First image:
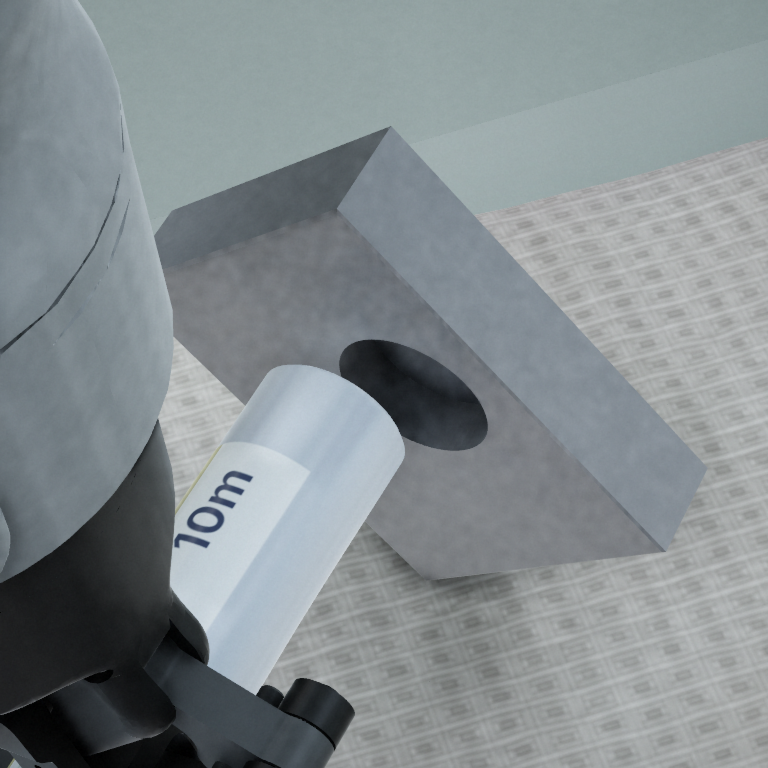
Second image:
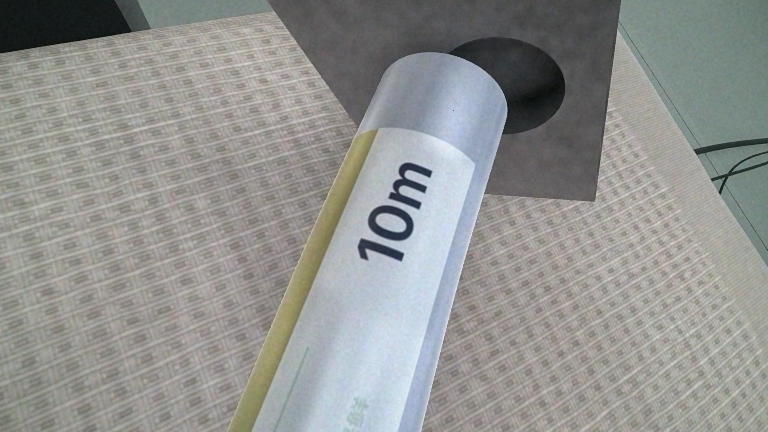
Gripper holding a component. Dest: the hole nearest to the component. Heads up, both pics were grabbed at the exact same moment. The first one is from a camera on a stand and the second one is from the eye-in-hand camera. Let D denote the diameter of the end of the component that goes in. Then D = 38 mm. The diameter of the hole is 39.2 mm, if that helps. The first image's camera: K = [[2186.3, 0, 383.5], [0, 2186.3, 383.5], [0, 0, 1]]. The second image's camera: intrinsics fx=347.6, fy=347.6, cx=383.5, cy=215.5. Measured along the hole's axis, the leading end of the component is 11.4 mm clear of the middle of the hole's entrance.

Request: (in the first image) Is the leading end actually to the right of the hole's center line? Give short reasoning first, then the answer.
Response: Leading end at (336, 415), hole at (412, 396)
Gap along the axis ≈ 11.4 mm
Pushed straight in, it lands at (358, 379)
Its miss has a component of 55.2 px left
Scale that way ≈ 4.22 px/mm
Offset = 55.2 / 4.22 = 13.1 mm
Answer: No
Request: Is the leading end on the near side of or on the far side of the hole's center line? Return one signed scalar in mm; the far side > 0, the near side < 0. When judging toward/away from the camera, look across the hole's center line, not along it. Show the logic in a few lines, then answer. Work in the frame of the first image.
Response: The first image: leading end at (336, 415), hole at (412, 396)
The second image: leading end at (441, 103), hole at (494, 93)
Let g be the gap along the axis, d the offset away from the first image's camera, and s the offset to the right in the first image
s ≈ -13.1 mm
In the first image it looks 13.0 mm out along the axis: 0.87 g + 0.5 d + 0.01 s = 13.0
In the second image it looks -13.9 mm across the axis (right is positive): -0.69 d + 0.73 s = -13.9
Solving: g = 11.5 mm, d = 6.3 mm
Answer: 6.3
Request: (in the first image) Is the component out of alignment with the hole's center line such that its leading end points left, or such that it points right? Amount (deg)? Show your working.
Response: Leading end at (336, 415)
50 mm back along its center line: (230, 580)
If it were straight, that would be at (233, 582)
The difference has a component of 3.6 px left
At about 4.46 px/mm, that's 3.6 / 4.46 = 0.8 mm
Its tail end leans asin(0.8 / 50) = 1° that way, so its leading end points right
Answer: Right, 1°
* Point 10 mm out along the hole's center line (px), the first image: (393, 428)
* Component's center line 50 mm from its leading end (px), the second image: (385, 260)
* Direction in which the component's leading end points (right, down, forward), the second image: [0.33, -0.87, 0.36]
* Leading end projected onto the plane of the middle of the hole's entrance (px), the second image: (451, 74)
